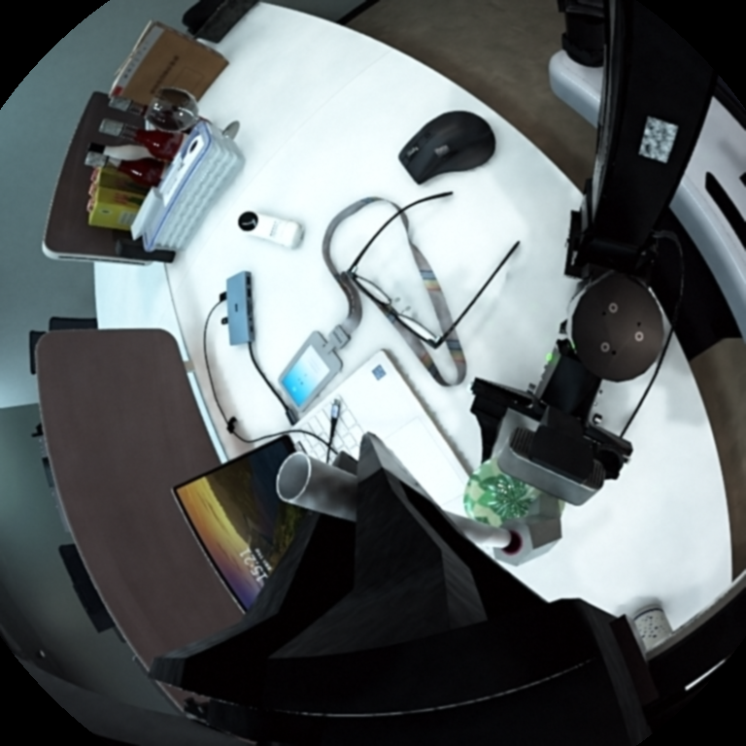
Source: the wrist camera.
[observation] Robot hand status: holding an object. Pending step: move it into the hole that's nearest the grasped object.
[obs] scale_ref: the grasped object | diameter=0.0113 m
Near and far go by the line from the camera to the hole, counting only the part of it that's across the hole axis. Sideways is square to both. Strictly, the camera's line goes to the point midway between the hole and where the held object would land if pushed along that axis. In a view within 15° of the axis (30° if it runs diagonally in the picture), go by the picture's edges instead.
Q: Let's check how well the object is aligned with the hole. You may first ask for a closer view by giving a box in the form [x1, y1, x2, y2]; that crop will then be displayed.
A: [450, 470, 550, 570]
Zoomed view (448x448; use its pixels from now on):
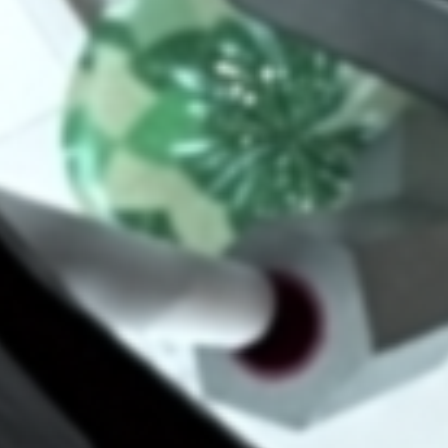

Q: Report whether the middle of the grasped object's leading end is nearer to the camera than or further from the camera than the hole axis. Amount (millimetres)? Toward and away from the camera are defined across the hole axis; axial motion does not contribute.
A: 3.3 mm further

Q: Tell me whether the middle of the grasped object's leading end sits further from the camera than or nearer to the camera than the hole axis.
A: Further
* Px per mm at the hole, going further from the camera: 6.6
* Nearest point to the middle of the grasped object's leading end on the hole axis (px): [261, 329]
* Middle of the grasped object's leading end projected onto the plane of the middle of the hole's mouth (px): [248, 302]
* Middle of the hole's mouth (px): [274, 325]
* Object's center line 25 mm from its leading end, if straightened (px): [138, 326]
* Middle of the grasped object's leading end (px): [235, 305]

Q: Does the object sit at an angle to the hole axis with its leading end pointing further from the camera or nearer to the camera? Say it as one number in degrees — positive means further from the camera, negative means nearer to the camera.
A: +14

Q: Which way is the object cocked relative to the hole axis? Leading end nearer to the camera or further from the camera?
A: Further
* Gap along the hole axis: 3.9 mm

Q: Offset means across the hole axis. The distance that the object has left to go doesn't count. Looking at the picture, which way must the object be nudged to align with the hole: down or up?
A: Down

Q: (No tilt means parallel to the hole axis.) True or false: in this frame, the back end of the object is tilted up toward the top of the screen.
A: True

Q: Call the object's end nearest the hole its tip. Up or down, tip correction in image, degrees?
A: Up 6°
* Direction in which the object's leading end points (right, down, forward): [0.61, 0.50, 0.62]
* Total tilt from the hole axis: 15°
